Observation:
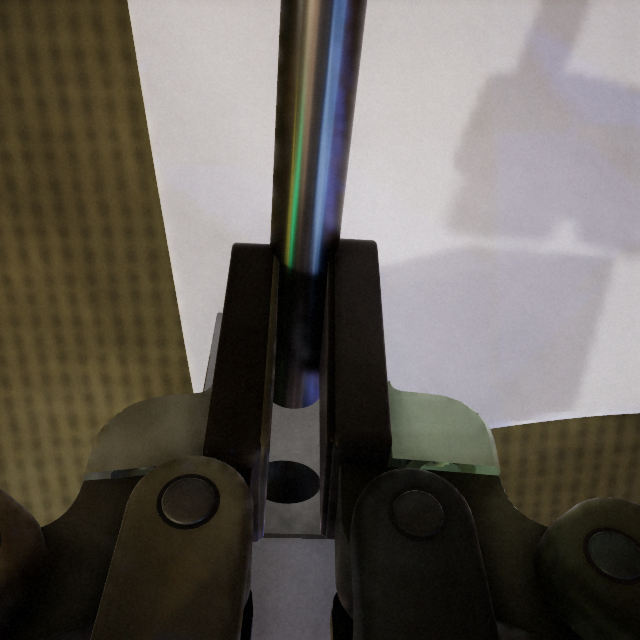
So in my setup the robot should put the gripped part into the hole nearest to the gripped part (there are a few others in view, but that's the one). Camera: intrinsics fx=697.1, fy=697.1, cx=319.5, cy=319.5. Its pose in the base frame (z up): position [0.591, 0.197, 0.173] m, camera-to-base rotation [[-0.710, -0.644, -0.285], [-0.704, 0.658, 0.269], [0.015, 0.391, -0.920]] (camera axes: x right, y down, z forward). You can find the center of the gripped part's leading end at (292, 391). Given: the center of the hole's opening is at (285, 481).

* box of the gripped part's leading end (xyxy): [263, 371, 321, 412]
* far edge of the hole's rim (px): (287, 460)
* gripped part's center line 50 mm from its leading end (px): (316, 92)
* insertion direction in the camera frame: [-0.08, 0.92, 0.39]
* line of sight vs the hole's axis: 54 deg
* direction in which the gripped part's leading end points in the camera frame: [-0.08, 0.78, 0.62]
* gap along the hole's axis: 15 mm
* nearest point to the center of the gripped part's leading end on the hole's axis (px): (291, 401)
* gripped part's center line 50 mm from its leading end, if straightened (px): (318, 70)
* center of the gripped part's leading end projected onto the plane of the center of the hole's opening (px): (286, 468)

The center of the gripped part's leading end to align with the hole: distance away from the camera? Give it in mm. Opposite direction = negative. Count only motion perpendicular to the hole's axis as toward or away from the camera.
-4

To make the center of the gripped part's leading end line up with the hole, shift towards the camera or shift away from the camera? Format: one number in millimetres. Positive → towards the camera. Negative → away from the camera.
4

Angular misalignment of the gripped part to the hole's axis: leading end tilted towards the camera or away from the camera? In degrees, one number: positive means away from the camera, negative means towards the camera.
15

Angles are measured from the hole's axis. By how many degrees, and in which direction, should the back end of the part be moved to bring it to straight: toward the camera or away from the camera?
15°, away from the camera

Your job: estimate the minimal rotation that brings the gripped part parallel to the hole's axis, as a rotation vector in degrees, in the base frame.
[12, 10, 0]

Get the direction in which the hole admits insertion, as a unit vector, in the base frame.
[-0.64, 0.77, 0.00]

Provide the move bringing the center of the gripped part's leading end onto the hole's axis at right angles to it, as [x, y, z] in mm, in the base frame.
[0.1, 0.1, 3.5]
